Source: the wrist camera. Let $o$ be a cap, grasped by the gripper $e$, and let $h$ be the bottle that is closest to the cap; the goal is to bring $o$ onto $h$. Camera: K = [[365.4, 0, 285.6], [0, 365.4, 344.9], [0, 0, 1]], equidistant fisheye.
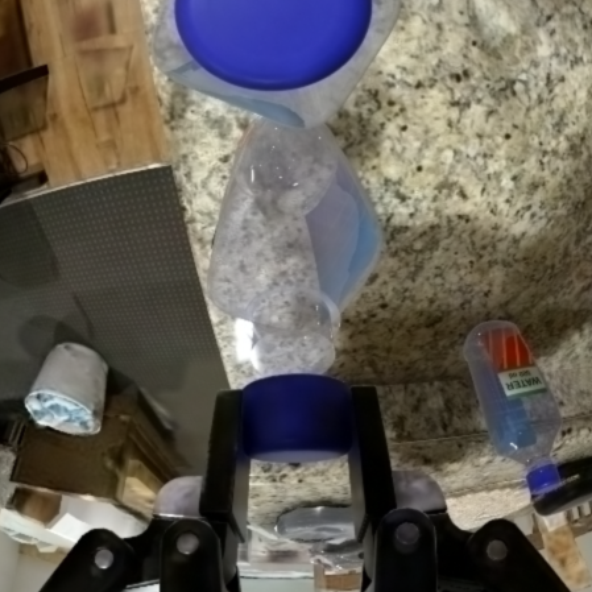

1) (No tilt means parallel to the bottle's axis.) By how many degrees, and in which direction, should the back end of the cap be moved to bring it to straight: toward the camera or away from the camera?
15°, toward the camera
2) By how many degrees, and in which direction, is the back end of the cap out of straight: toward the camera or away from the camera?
15°, away from the camera
